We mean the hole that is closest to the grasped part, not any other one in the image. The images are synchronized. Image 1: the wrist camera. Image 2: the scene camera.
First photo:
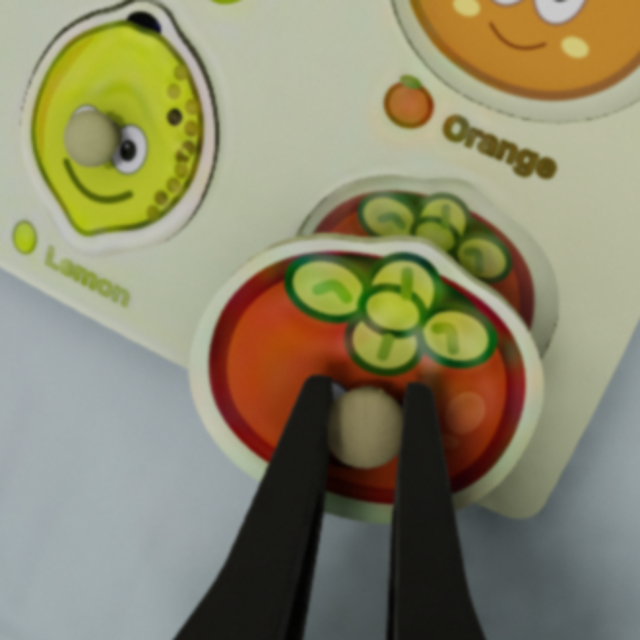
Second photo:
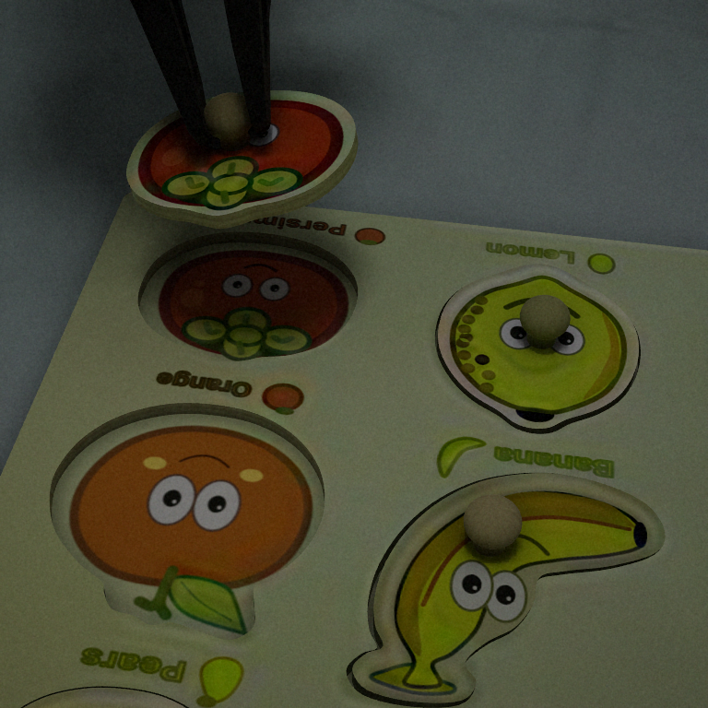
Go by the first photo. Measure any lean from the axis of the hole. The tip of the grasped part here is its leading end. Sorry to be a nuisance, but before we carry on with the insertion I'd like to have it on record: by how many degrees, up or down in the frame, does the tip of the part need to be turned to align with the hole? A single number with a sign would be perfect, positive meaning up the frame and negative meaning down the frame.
-2°
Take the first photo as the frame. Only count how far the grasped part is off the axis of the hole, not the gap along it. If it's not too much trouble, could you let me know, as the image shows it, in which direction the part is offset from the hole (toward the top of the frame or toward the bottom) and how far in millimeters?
Toward the bottom of the frame, 2.0 mm
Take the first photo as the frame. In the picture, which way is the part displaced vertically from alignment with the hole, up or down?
Down
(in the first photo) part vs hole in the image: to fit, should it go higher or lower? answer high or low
high
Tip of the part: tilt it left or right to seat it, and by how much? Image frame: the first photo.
Right by 10°
